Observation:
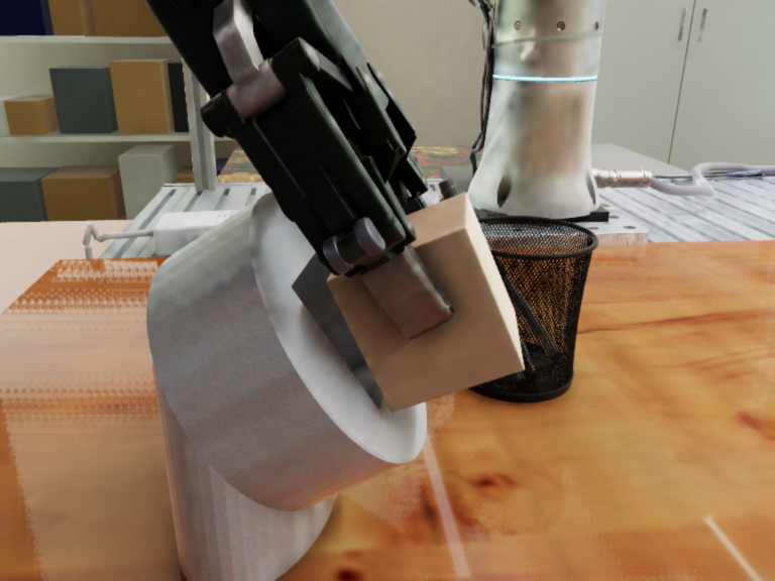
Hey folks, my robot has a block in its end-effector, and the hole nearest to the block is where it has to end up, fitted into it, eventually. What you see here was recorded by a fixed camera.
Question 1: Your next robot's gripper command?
Swing the block's tail end 8° toward the top of the picture and 3° to the near side, pivoting on its leading end. Move the block 4 mm toward the top of the picture and 4 mm to the far side. Then slide it straight in.
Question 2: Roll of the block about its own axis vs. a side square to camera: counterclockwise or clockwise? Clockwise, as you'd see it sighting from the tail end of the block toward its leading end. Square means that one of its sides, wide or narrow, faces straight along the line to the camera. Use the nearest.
counterclockwise
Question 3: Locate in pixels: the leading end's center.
[369, 320]
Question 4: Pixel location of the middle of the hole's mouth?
[349, 320]
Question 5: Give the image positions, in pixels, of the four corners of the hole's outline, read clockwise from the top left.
[323, 241], [395, 347], [379, 411], [290, 286]
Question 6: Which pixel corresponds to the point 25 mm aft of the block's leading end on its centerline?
[421, 301]
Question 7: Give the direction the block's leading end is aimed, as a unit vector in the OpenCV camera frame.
[-0.91, 0.34, 0.25]
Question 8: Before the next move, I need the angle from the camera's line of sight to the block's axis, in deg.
73°
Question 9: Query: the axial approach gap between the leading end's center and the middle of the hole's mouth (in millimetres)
10 mm
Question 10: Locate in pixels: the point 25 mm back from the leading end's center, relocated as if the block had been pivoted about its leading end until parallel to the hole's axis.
[416, 294]
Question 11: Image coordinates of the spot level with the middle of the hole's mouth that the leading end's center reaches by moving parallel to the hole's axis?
[351, 330]
